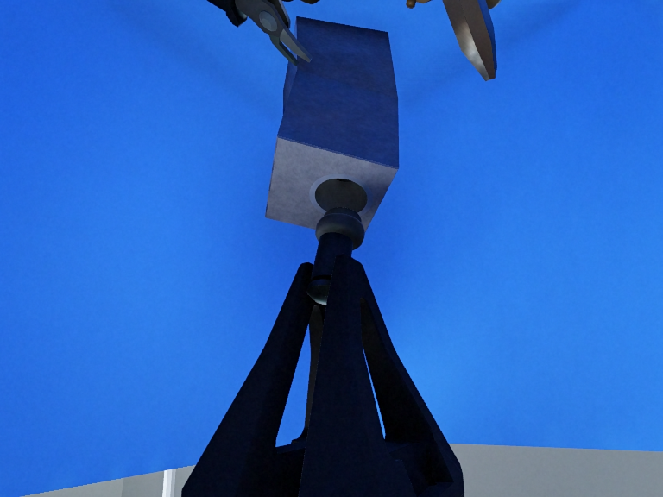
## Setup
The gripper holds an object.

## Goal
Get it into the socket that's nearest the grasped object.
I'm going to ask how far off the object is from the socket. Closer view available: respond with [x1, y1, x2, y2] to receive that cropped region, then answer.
[270, 150, 410, 290]
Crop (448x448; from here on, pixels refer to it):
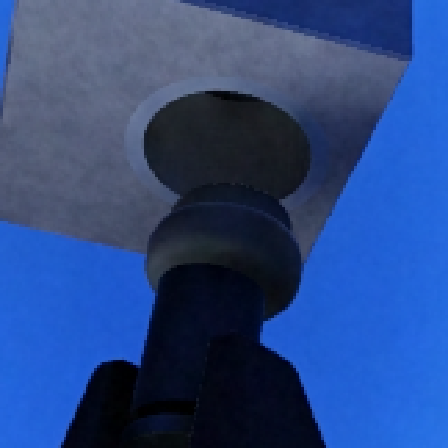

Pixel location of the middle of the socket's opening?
(227, 153)

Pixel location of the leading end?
(232, 216)

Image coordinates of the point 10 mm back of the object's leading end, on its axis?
(223, 279)

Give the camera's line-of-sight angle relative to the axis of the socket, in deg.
46

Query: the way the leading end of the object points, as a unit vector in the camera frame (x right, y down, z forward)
[0.13, -0.80, 0.59]

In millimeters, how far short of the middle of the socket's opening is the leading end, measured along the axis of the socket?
8.6 mm

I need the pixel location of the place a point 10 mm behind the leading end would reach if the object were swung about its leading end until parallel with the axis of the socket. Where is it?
(225, 279)

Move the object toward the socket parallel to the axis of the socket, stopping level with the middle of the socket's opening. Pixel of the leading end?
(237, 166)

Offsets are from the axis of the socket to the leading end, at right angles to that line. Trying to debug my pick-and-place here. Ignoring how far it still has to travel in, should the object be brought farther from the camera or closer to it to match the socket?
Closer

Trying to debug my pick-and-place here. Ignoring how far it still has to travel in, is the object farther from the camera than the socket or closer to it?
Farther

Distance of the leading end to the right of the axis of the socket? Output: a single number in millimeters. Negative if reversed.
1.5

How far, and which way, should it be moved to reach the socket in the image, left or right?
1.5 mm left
